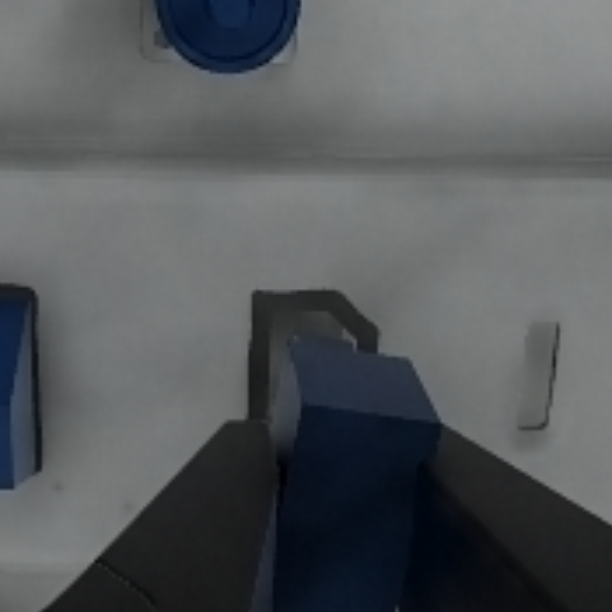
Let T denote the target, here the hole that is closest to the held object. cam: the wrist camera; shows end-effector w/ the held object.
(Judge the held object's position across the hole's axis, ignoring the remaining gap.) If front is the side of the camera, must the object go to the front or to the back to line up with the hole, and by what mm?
To the back, 2.7 mm.
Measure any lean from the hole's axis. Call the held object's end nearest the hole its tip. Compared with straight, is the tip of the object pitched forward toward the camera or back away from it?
The tip is pitched back away from the camera.
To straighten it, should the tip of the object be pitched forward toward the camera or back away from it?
The tip should be pitched forward toward the camera.
